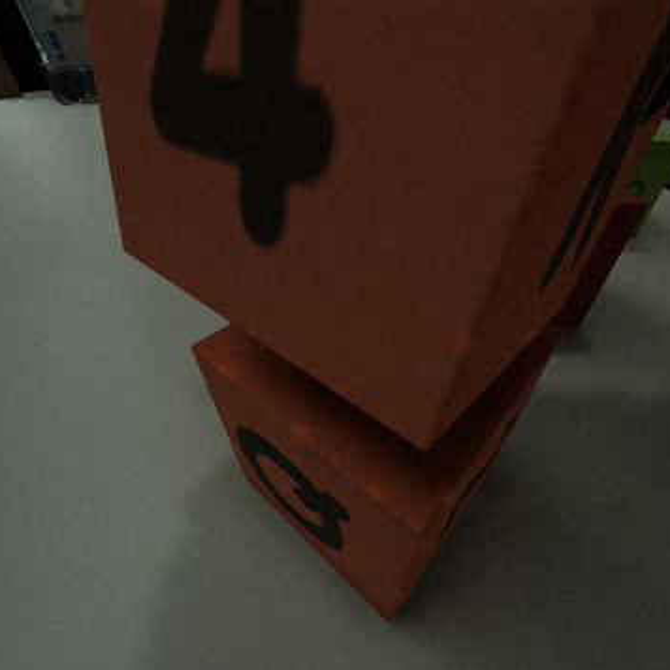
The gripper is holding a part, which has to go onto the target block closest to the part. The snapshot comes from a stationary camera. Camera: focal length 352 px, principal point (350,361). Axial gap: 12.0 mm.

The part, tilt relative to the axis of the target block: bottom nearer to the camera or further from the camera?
Nearer

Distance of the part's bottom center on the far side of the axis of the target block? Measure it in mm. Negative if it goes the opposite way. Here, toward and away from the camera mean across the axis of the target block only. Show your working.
Bottom at (364,284), target block at (381,337)
Gap along the axis ≈ 12.0 mm
Pushed straight on, it lands at (363,342)
Its miss has a component of 6.5 px nearer to the camera
Scale that way ≈ 3.54 px/mm
Offset = 6.5 / 3.54 = 1.8 mm
Final answer: -1.8

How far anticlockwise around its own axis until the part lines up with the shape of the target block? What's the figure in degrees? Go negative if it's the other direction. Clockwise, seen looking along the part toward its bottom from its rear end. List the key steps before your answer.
Across its bottom, its midline runs from (263,238) to (519,354)
Matched to the target block, that would run from (264,238) to (519,354)
So it's rolled about 0°
Final answer: 0

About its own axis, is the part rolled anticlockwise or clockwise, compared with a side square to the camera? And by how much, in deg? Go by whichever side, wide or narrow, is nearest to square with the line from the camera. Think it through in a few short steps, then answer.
Across its bottom, its midline runs from (263,238) to (519,354)
Square to the camera, that would run from (210,252) to (518,315)
So it's rolled about 34° clockwise
Final answer: Clockwise, 34°

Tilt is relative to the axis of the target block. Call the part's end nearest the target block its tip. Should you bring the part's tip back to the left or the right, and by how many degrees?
The right, 9°

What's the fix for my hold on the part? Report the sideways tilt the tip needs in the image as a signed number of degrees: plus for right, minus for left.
9°

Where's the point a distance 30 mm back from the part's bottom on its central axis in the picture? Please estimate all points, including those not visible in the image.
(416,29)

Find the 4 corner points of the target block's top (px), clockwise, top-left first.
(186,346), (363,249), (566,328), (423,538)

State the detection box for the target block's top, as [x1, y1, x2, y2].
[186, 249, 566, 538]

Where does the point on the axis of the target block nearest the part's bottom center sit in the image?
(385,279)
